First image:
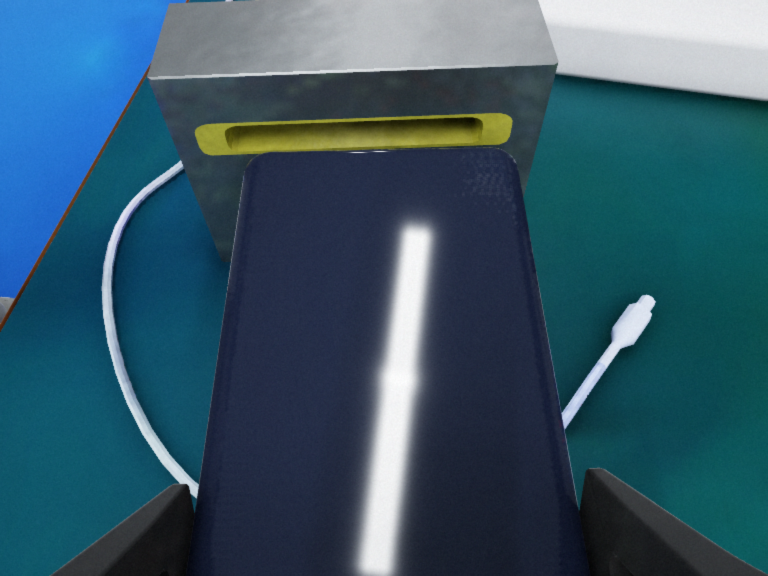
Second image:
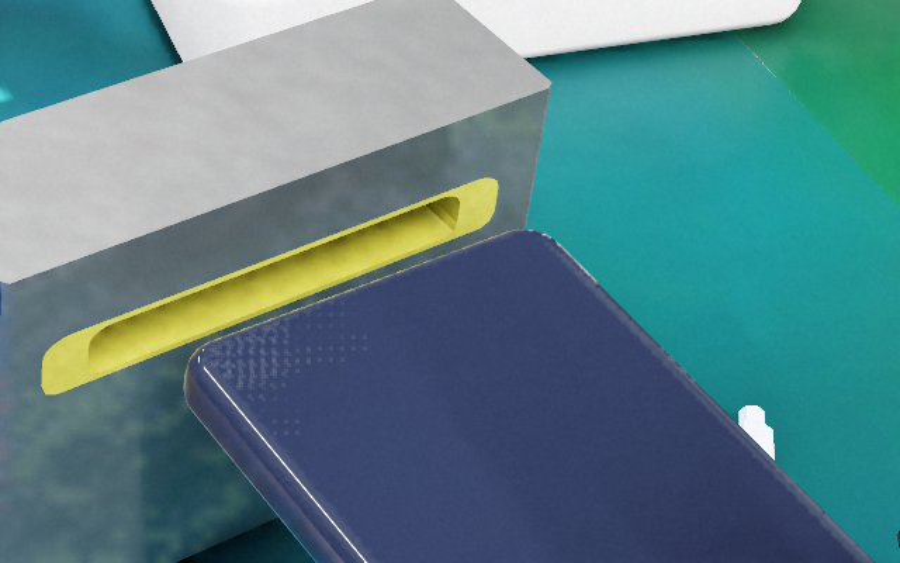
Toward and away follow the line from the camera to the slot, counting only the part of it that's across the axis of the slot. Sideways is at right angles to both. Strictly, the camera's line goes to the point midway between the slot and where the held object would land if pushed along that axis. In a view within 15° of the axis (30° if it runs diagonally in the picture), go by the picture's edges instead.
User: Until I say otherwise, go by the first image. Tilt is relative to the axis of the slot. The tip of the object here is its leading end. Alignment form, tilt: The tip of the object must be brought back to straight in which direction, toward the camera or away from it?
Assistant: The tip must be brought back 3° away from the camera.
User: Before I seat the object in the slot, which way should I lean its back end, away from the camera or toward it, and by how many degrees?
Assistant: Toward the camera, by 3 degrees.
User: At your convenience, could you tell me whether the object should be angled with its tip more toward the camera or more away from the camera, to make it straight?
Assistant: Away
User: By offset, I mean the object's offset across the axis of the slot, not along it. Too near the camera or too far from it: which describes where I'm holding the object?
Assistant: Too near the camera.
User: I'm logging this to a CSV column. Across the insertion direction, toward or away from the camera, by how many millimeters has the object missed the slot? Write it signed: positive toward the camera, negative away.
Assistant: 2.1
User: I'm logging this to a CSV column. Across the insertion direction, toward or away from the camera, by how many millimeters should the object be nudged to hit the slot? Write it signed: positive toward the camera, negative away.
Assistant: -2.1
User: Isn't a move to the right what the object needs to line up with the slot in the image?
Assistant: No
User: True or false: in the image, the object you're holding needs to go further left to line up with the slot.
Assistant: True
